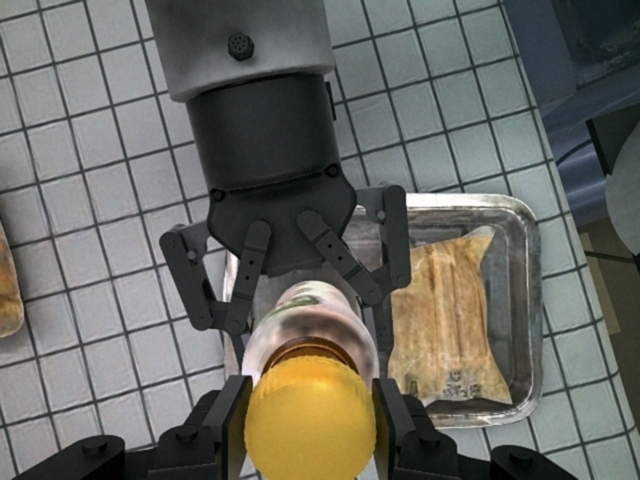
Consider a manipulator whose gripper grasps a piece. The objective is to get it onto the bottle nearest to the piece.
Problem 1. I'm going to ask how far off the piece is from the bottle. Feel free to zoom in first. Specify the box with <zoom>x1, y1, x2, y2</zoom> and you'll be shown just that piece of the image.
<zoom>190, 240, 430, 480</zoom>
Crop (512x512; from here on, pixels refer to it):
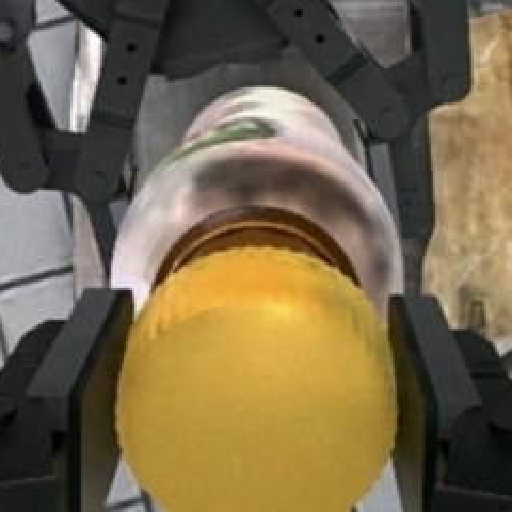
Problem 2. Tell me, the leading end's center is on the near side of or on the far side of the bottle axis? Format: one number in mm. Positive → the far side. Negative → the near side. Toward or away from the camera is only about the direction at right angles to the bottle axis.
-3.2
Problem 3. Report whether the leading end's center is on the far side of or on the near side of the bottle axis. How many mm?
near side, 3.2 mm
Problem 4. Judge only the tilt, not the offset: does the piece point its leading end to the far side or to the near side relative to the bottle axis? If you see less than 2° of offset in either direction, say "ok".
near side
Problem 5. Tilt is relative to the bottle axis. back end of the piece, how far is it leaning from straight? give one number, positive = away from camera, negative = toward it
+16°
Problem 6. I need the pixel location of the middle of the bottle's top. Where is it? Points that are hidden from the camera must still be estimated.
[255, 340]
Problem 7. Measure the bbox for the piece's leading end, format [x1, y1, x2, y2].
[124, 245, 391, 481]
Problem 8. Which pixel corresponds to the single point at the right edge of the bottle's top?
[354, 343]
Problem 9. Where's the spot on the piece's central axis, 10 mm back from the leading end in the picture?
[256, 410]
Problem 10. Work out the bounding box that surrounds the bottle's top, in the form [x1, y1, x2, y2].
[156, 241, 353, 440]
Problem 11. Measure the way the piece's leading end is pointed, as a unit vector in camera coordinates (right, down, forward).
[0.00, -0.24, 0.97]
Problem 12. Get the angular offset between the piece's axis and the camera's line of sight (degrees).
34°
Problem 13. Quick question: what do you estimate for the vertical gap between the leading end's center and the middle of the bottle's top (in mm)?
23.4 mm
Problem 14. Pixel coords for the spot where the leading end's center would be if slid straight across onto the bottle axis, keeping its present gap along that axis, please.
[253, 389]
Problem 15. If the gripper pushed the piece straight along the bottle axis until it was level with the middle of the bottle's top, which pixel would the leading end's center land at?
[259, 321]
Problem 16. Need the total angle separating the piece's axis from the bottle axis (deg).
16°
